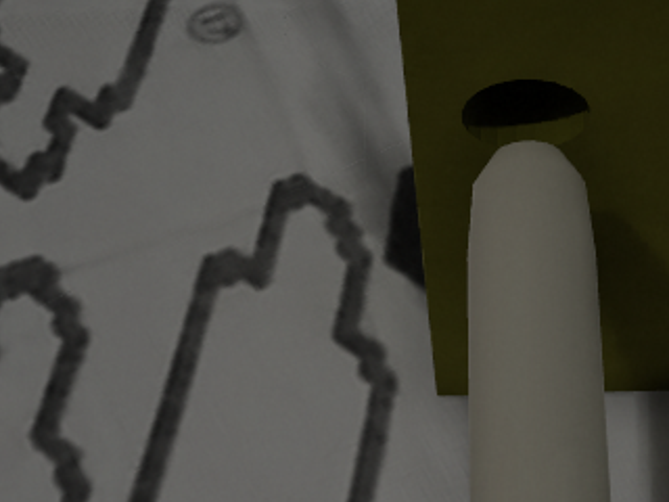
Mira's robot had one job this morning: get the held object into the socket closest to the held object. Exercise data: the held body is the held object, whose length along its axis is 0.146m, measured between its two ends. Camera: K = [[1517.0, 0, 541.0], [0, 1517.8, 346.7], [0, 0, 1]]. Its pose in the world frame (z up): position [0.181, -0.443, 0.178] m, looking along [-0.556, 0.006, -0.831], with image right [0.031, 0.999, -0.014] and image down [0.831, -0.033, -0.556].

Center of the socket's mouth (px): (526, 115)
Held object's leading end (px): (528, 157)
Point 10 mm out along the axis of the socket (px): (528, 188)
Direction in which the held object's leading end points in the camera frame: [-0.03, -0.82, 0.57]
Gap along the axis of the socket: 8.6 mm
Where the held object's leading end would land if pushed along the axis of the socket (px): (525, 94)
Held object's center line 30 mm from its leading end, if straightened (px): (536, 412)
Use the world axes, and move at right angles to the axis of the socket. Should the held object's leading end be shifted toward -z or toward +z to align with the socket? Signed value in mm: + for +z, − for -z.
-3.2
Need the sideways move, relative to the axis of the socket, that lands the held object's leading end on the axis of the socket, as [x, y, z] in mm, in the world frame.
[0.0, -0.1, -3.2]
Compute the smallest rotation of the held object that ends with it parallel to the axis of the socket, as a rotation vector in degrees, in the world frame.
[0, 1, 0]
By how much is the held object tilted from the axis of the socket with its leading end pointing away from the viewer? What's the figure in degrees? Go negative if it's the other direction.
1
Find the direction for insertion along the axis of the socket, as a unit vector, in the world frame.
[-1.00, 0.00, 0.00]
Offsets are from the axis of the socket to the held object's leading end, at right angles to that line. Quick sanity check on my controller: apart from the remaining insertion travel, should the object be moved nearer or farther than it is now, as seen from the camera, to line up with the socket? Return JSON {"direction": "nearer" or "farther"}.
{"direction": "farther"}
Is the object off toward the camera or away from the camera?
toward the camera
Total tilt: 1 degree
